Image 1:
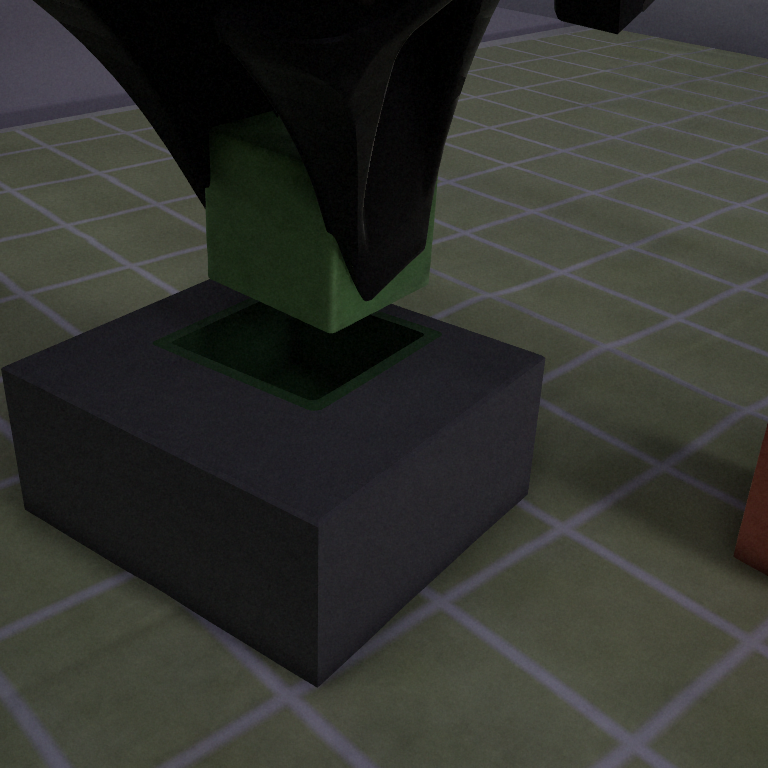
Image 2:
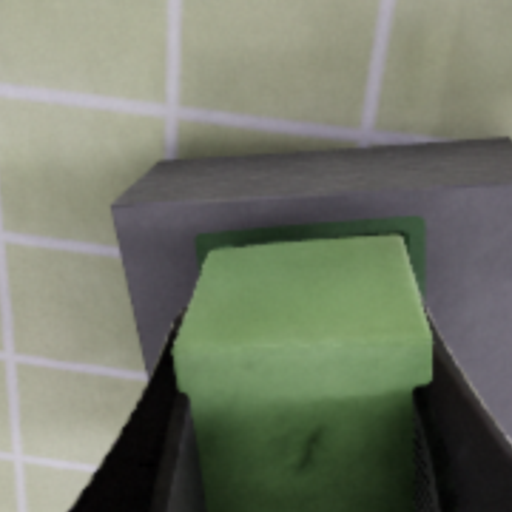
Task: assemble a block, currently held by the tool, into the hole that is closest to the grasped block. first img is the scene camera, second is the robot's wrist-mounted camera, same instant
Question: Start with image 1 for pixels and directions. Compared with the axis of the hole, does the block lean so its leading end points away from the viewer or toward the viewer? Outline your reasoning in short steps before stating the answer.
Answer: If it were straight, the block would be seen about 66° from end-on
It's seen about 64° from end-on
Its tail end leans 66 - 64 = 2° toward the viewer, so its leading end points away from the viewer
So: Away
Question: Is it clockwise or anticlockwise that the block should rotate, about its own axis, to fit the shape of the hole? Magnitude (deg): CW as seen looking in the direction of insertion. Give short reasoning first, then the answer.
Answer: Across its leading end, its midline runs from (261, 254) to (383, 307)
Matched to the hole, that would run from (260, 254) to (384, 307)
So it's rolled about 1° clockwise
So: Anticlockwise, 1 deg
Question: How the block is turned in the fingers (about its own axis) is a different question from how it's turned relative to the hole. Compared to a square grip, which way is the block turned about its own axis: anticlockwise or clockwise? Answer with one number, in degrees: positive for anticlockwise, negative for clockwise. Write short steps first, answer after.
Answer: Across its leading end, its midline runs from (261, 254) to (383, 307)
Square in the fingers, that would run from (260, 254) to (383, 307)
So it's rolled about 1° clockwise
So: -1
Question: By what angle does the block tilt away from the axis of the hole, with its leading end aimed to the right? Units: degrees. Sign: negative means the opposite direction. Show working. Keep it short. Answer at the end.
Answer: Leading end at (320, 280)
10 mm back along its center line: (322, 238)
If it were straight, that would be at (320, 237)
The difference has a component of 2.3 px to the right
At about 4.65 px/mm, that's 2.3 / 4.65 = 0.5 mm
Its tail end leans asin(0.5 / 10) = 3° that way, so its leading end points to the left
So: -3
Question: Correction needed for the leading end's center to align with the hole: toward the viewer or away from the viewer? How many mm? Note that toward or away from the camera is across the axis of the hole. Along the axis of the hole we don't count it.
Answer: Toward, 4.7 mm
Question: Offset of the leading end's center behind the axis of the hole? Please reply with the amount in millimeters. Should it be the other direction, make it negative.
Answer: 4.7
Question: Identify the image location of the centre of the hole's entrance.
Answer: (300, 338)
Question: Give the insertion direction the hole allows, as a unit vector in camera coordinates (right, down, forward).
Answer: [-0.04, 0.87, 0.49]
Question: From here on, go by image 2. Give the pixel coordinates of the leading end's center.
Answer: (308, 325)
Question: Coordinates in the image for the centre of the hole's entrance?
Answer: (313, 325)
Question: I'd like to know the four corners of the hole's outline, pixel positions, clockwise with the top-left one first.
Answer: (206, 241), (409, 231), (411, 401), (231, 405)
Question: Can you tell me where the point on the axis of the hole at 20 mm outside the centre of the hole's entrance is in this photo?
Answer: (306, 377)
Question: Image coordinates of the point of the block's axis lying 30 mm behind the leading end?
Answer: (307, 421)
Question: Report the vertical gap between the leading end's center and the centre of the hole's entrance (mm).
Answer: 12.0 mm
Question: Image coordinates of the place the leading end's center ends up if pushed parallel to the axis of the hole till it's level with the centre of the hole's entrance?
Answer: (312, 297)
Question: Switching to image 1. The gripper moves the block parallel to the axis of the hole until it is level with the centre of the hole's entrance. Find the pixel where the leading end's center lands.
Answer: (319, 328)
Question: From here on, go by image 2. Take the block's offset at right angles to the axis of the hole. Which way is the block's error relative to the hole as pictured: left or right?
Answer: Left
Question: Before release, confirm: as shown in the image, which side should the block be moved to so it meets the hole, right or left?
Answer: Right
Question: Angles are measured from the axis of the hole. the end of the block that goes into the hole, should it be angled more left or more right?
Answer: right
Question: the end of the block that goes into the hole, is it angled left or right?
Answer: left
